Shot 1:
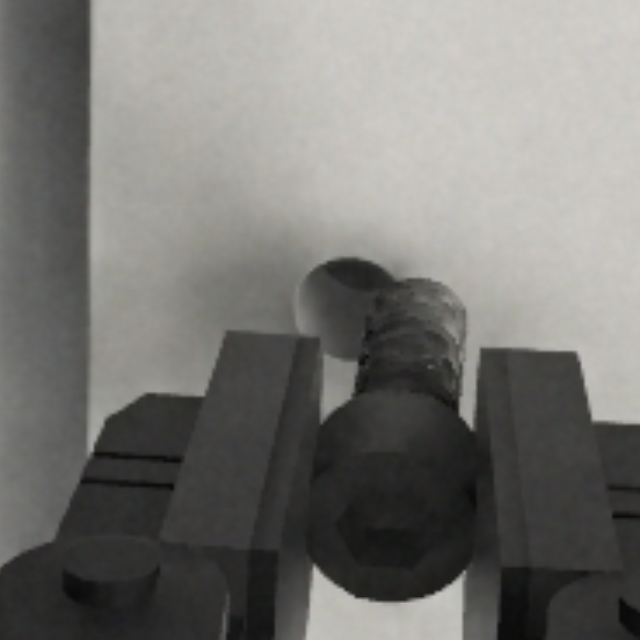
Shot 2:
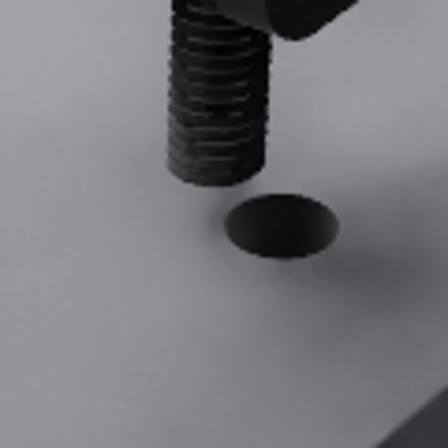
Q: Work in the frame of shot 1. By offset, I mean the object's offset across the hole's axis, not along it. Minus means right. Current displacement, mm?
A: -5.4 mm

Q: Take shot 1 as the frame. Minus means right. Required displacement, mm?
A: 5.4 mm

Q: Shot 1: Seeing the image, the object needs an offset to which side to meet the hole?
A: The left

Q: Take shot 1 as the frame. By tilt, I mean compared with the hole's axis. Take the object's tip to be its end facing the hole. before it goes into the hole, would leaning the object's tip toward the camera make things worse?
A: yes

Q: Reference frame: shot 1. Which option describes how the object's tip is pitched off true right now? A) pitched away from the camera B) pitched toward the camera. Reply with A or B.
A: B

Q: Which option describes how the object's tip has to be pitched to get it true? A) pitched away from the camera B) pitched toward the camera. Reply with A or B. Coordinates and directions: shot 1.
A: A

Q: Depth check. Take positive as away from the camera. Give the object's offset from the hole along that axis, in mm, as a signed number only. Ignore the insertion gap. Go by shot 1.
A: -2.3
